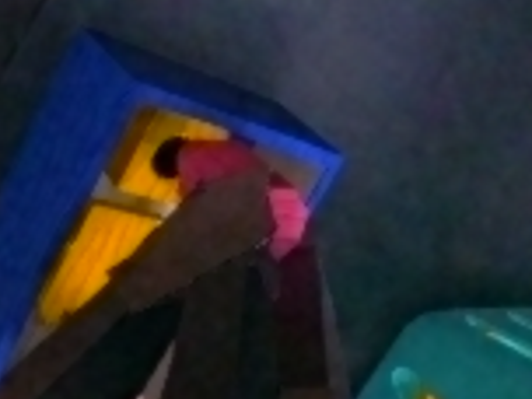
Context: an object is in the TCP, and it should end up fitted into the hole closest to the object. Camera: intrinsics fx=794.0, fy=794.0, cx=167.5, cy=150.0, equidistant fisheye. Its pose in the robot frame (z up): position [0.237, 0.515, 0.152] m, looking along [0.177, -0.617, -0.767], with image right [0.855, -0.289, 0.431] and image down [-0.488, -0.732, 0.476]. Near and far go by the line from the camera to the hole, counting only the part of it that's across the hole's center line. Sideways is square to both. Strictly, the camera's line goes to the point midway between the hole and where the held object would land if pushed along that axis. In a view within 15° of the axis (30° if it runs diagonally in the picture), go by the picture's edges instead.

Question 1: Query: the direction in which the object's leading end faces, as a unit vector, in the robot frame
[0.01, -0.09, -1.00]
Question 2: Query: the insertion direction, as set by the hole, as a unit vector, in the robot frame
[0.00, 0.00, -1.00]
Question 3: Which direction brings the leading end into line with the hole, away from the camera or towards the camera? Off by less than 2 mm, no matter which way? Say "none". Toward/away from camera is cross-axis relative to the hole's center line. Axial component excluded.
Away
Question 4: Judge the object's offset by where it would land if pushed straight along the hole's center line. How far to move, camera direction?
5.1 mm away from the camera.
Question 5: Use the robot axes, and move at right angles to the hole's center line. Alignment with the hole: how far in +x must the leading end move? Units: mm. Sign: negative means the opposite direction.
-2.1
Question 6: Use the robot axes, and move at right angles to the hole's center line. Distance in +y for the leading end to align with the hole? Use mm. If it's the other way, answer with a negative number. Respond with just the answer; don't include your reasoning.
-5.9
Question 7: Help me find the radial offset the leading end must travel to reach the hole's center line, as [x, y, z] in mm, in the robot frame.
[-2.1, -5.9, 0.0]
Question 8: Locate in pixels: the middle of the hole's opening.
(175, 159)
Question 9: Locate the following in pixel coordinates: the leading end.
(193, 154)
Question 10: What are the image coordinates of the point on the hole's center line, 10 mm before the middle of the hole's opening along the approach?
(195, 181)
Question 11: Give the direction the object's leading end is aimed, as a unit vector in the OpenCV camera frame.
[-0.40, -0.41, 0.82]
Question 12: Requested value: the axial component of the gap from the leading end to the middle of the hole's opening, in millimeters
8.7 mm
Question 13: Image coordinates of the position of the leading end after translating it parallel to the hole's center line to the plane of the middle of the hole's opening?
(175, 136)
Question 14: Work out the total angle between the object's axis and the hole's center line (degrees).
5°
